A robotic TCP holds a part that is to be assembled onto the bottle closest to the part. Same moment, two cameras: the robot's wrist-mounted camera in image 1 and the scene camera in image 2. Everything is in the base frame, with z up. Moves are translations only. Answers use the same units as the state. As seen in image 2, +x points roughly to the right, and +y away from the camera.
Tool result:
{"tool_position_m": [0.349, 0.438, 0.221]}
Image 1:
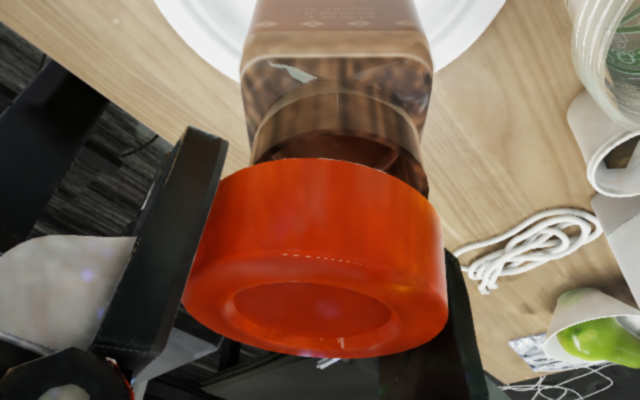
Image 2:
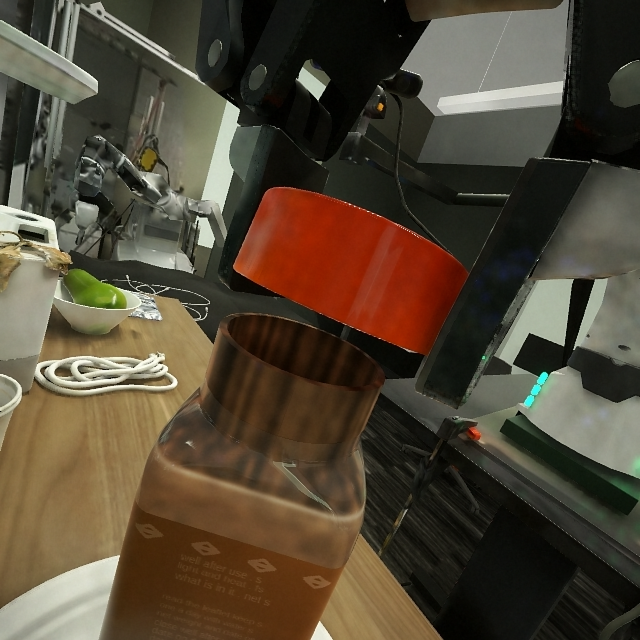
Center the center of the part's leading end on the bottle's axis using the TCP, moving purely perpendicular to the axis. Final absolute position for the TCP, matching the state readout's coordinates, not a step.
[0.346, 0.439, 0.221]
